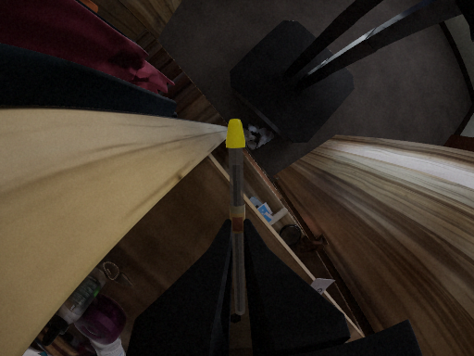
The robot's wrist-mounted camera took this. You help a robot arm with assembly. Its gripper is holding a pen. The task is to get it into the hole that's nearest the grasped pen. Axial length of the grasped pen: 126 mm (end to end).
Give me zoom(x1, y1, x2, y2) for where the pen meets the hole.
zoom(190, 256, 290, 356)
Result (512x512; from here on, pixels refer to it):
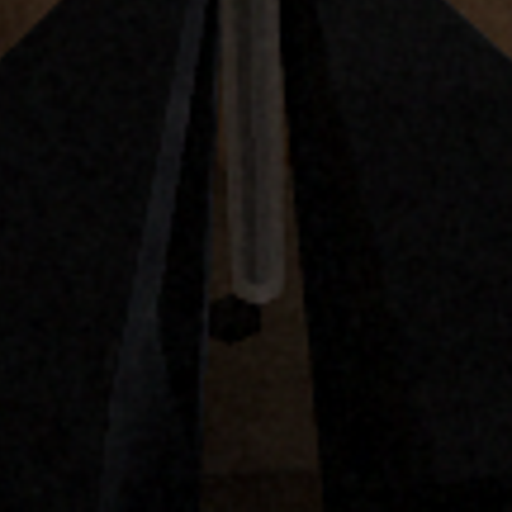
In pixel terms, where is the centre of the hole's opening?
[230, 318]
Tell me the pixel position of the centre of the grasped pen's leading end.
[258, 288]
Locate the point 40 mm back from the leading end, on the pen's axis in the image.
[252, 79]
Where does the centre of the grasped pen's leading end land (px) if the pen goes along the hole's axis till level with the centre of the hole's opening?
[261, 341]
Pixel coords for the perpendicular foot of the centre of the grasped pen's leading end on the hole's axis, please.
[226, 265]
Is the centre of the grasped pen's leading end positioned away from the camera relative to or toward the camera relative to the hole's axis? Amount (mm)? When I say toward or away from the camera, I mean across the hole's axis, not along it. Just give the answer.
Toward, 5 mm
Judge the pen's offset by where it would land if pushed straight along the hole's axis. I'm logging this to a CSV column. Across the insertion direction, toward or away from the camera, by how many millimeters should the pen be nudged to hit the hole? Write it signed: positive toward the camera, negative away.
-5
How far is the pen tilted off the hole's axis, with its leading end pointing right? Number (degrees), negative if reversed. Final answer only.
-1.0
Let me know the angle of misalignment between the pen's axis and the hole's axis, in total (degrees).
1.0°
